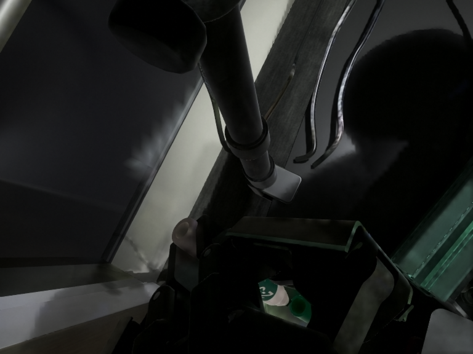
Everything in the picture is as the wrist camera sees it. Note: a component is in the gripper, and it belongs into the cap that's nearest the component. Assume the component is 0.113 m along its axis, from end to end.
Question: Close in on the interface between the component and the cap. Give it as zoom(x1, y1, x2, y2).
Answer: zoom(260, 250, 360, 350)
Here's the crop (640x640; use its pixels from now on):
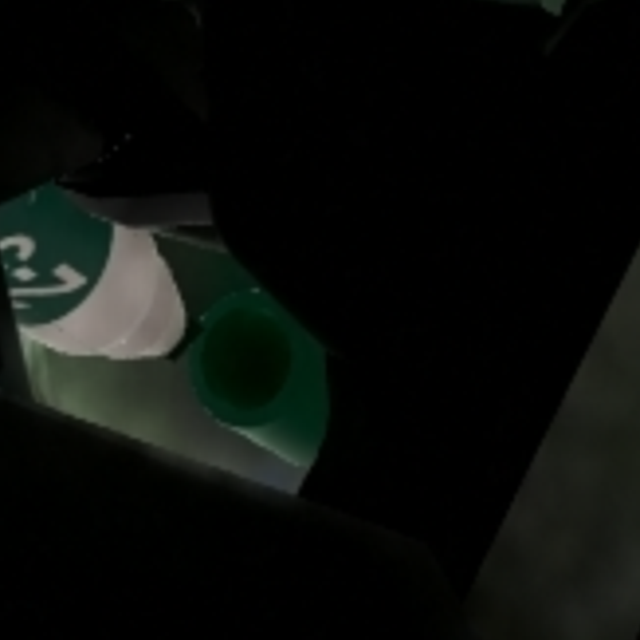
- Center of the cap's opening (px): (245, 357)
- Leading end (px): (189, 338)
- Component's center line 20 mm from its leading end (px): (98, 274)
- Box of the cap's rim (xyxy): [201, 306, 291, 410]
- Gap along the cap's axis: 2.90 cm
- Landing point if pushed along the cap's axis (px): (306, 401)
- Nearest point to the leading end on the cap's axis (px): (127, 293)
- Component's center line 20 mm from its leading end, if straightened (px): (97, 289)
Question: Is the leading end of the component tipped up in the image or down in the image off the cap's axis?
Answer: Down
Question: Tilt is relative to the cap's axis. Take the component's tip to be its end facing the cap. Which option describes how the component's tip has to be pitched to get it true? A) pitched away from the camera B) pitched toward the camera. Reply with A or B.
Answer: A
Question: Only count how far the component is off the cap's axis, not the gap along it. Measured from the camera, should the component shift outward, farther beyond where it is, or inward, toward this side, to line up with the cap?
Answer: Outward
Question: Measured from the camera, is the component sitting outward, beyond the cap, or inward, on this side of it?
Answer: Inward
